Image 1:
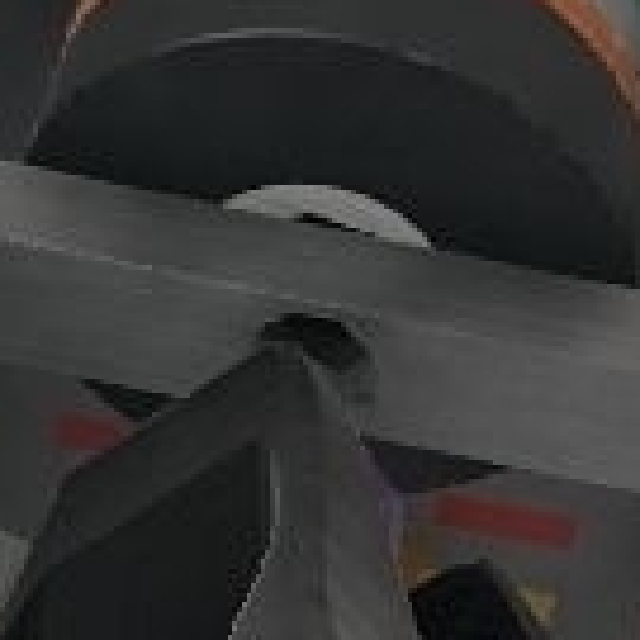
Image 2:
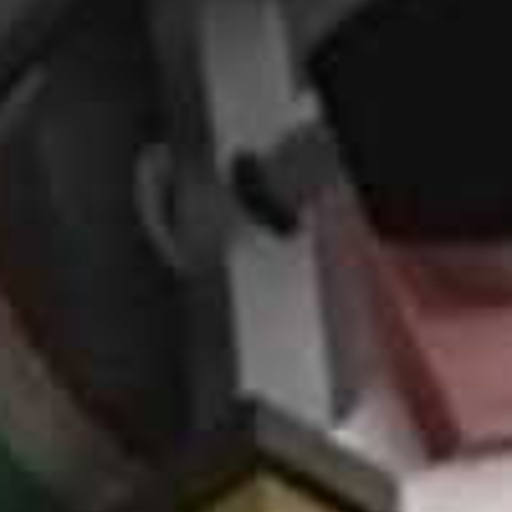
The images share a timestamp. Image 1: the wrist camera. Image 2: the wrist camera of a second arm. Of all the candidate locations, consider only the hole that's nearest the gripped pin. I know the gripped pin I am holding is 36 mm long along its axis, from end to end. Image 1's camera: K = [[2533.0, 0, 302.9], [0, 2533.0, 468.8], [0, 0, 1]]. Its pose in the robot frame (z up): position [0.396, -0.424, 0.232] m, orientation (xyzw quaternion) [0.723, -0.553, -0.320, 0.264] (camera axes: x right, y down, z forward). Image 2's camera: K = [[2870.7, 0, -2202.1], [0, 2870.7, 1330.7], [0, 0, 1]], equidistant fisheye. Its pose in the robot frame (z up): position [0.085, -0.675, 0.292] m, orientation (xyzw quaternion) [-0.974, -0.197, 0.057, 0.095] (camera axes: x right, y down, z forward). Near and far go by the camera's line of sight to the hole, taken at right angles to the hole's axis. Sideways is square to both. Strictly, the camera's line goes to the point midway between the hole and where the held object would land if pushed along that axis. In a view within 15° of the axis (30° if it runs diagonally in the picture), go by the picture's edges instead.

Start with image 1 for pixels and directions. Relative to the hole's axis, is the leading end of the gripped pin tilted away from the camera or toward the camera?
Away
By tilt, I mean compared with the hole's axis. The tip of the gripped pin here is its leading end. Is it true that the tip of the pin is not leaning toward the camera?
Yes
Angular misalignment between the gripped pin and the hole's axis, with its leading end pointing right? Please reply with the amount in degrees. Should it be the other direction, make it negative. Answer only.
-3
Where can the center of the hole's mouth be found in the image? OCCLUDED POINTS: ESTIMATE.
(308,366)
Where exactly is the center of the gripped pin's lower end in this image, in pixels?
(305,385)
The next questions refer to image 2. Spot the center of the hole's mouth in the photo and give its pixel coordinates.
(264,193)
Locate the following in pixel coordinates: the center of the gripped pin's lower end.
(277,184)
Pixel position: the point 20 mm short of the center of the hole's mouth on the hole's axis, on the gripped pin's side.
(367,98)
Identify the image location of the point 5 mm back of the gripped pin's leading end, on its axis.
(307,166)
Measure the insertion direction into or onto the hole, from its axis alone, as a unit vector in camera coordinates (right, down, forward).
[0.07, 0.21, 0.98]
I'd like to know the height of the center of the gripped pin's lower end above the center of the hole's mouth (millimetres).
2.3
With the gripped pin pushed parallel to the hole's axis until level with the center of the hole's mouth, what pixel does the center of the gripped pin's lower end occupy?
(266,195)
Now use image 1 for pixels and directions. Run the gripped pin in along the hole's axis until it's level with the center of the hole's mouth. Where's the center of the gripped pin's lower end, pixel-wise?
(310,364)
